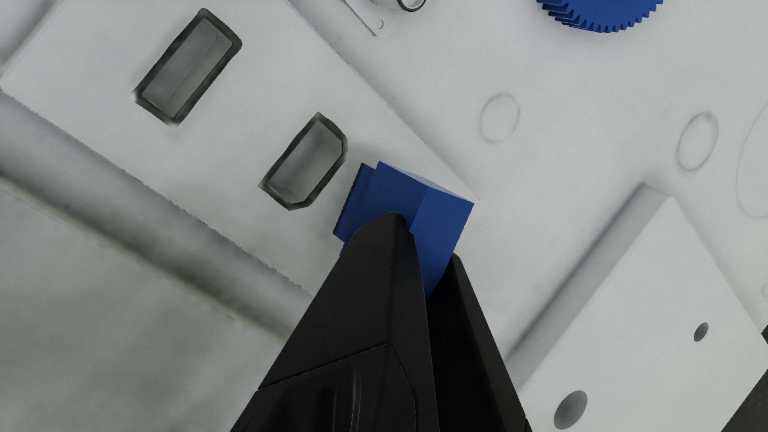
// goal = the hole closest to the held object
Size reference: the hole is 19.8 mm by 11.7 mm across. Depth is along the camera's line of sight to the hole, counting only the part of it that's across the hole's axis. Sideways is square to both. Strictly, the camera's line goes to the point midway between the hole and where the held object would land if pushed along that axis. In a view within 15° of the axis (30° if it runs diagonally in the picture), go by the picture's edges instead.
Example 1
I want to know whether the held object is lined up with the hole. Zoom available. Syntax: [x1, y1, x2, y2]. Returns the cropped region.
[220, 70, 460, 310]
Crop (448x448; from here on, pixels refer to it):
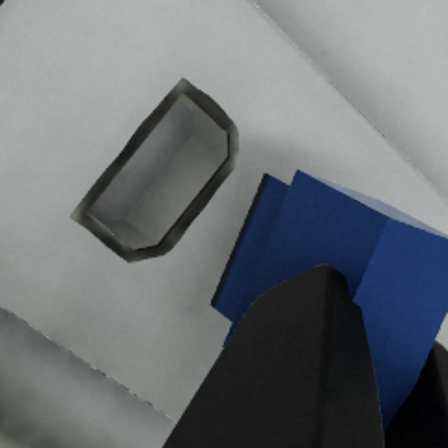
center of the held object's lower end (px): (264, 247)
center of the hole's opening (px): (165, 178)
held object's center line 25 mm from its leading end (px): (385, 326)
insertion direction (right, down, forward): [-0.51, -0.36, 0.78]
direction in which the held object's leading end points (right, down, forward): [-0.51, -0.33, 0.79]
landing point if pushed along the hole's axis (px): (178, 187)
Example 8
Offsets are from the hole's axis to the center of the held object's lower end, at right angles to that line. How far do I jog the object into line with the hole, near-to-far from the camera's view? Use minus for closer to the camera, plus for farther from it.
-2.4 mm
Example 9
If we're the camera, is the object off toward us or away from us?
away from us
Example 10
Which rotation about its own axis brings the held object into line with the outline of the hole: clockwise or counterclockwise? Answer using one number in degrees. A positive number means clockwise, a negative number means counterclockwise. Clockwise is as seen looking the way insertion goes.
18
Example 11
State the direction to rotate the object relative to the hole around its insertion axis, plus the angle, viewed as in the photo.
clockwise, 18°
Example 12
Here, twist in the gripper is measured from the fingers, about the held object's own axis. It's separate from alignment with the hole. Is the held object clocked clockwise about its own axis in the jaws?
no
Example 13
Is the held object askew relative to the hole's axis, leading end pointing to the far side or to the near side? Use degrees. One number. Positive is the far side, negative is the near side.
1
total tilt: 2 degrees
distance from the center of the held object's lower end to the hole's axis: 2.4 mm
